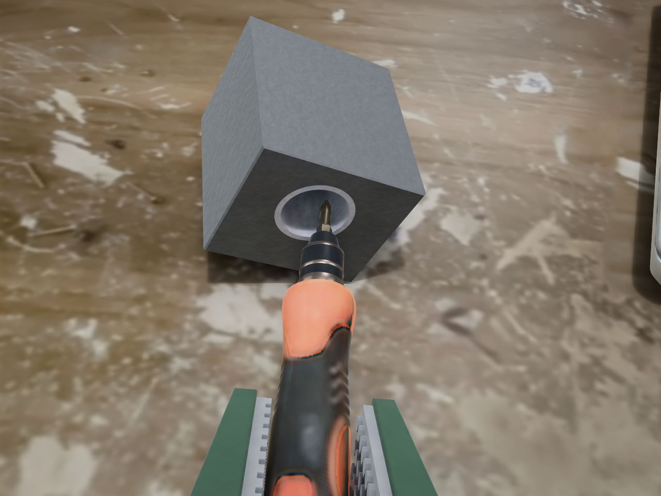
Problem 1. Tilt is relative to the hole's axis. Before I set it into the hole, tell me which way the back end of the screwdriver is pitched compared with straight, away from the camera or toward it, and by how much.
Away from the camera by 2°
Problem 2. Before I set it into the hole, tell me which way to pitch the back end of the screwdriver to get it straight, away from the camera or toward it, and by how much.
Toward the camera by 2°
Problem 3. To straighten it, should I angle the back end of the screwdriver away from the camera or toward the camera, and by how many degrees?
Toward the camera, 2 degrees
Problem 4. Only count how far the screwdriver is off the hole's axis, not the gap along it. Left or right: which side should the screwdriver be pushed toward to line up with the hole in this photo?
left
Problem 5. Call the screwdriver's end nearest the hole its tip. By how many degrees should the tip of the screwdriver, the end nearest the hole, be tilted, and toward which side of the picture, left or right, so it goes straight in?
10° to the left
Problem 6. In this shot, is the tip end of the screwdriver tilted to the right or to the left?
It's tilted to the right.
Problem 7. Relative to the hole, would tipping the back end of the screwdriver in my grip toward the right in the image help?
Yes
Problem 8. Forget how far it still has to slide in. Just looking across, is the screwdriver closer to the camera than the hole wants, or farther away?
closer
